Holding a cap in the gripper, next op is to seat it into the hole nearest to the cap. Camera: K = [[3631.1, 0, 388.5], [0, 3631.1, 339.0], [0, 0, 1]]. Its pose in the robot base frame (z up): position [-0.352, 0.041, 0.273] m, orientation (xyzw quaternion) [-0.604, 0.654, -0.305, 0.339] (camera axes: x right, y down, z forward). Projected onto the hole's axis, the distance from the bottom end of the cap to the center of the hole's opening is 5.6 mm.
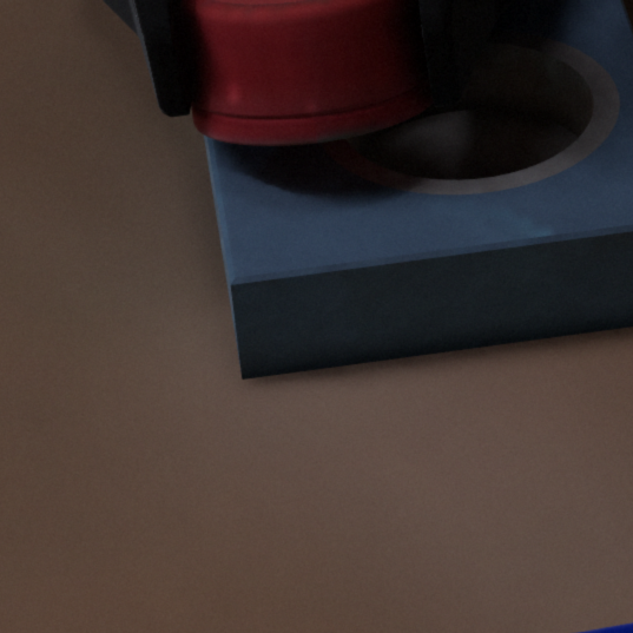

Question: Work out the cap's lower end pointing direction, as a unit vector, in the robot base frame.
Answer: [-0.26, -0.04, -0.96]
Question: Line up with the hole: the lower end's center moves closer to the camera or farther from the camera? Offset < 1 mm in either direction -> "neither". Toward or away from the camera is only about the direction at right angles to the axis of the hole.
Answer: farther
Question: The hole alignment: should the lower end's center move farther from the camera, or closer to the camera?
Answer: farther
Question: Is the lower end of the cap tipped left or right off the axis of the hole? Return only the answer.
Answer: right
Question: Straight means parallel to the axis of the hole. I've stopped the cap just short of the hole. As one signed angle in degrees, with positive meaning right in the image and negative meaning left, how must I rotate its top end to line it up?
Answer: 2°
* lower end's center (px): [315, 107]
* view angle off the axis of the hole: 58 degrees
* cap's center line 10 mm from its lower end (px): [306, 33]
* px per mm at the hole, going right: 7.5
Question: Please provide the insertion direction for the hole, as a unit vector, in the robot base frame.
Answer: [0.00, 0.00, -1.00]
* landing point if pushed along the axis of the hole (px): [319, 143]
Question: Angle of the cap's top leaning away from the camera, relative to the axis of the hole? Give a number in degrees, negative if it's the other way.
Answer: 15
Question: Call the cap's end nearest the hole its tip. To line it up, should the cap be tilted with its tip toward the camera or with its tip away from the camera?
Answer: Tilt it 15° with its tip away from the camera.
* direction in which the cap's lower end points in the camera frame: [0.12, 0.93, 0.35]
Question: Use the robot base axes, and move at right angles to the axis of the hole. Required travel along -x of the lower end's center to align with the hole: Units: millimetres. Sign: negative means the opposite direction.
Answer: -5.2
